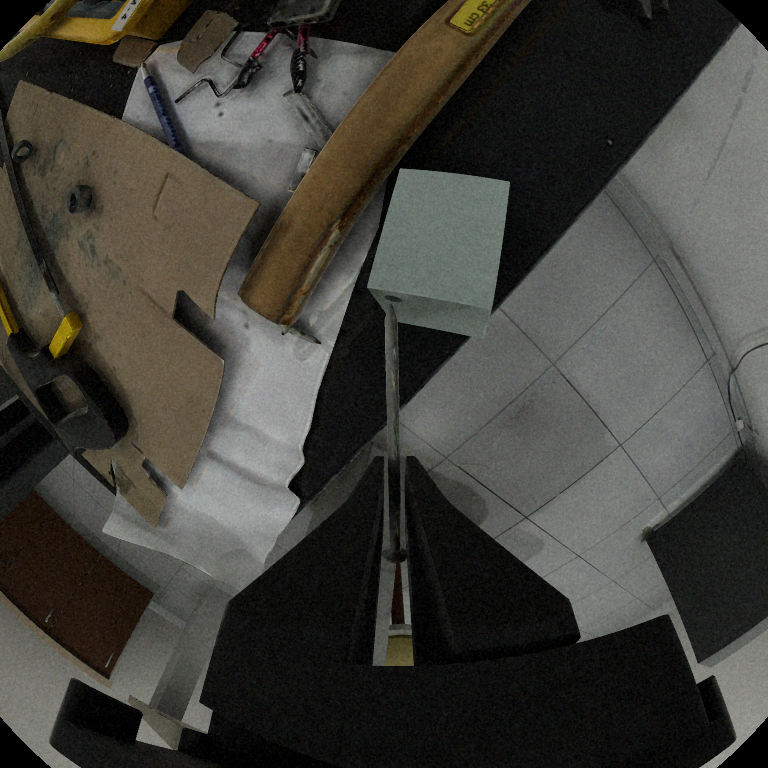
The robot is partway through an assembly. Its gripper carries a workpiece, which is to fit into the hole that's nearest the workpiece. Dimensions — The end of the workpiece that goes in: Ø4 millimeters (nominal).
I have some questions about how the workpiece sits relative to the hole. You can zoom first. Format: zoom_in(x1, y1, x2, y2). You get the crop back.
zoom_in(310, 260, 450, 400)
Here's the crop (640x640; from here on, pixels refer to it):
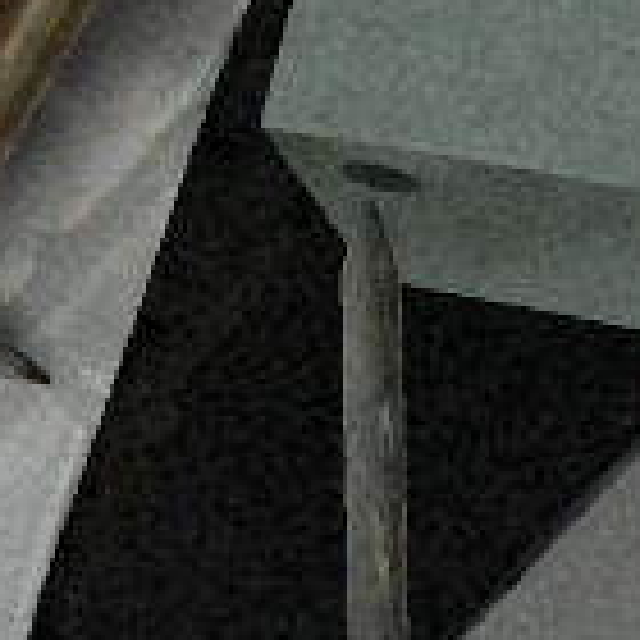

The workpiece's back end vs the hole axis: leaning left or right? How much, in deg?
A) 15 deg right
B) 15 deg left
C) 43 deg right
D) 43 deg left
A

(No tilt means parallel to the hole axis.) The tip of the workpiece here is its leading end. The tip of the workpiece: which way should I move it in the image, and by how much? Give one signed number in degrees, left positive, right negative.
-15°

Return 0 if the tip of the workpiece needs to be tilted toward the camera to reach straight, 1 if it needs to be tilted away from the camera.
1

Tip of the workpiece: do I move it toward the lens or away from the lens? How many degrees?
Away from the lens, 7°

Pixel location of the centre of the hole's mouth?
(381, 177)

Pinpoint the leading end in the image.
(368, 200)

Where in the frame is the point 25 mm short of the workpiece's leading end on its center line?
(377, 563)

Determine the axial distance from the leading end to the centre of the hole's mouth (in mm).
2 mm

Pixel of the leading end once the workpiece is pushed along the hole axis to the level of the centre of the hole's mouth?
(376, 168)

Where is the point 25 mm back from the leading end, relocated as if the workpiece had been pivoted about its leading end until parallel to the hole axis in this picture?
(283, 553)
